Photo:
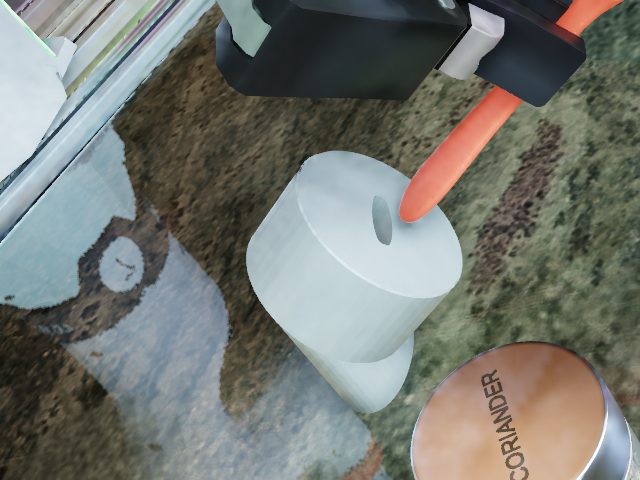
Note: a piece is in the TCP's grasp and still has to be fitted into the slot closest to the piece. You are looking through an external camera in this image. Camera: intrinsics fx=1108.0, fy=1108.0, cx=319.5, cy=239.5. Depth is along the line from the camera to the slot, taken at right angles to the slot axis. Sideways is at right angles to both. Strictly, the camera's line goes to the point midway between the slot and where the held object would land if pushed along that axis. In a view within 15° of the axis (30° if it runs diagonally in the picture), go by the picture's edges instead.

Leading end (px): [400, 215]
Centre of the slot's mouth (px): [382, 220]
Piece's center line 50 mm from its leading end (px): [495, 109]
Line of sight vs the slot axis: 56°
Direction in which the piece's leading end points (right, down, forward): [-0.52, 0.62, 0.59]
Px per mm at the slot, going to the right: 3.1
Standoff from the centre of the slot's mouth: 4.2 mm
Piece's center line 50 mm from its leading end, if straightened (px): [489, 104]
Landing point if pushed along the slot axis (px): [393, 223]

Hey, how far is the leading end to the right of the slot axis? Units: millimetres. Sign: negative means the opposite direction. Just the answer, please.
+3.8

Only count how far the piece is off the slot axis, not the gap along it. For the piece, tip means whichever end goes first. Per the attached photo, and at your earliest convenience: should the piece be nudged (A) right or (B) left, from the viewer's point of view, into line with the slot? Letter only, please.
B

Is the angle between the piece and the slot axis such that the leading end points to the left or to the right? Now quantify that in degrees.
Left, 3°

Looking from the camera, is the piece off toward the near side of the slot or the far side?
Far side
